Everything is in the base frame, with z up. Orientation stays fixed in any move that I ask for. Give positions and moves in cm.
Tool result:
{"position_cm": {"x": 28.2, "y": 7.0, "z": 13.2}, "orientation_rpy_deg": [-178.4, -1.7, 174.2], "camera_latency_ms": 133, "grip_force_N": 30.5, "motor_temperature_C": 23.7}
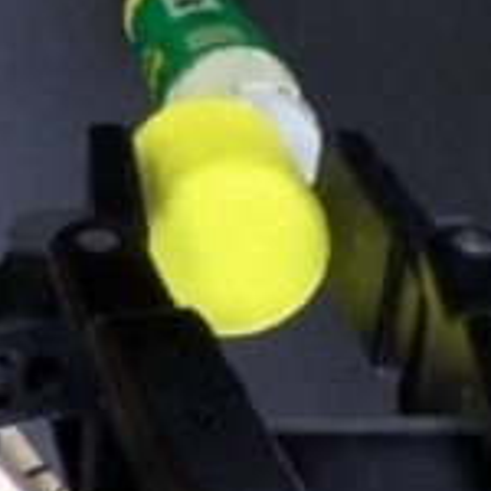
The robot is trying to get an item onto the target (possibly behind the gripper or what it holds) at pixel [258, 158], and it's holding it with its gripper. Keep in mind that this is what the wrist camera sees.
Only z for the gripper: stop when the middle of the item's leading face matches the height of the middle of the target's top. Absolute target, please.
{"x": 28.2, "y": 7.0, "z": 12.2}
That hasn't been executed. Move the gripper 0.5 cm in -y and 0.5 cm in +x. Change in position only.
{"x": 0.5, "y": -0.5, "z": 0.0}
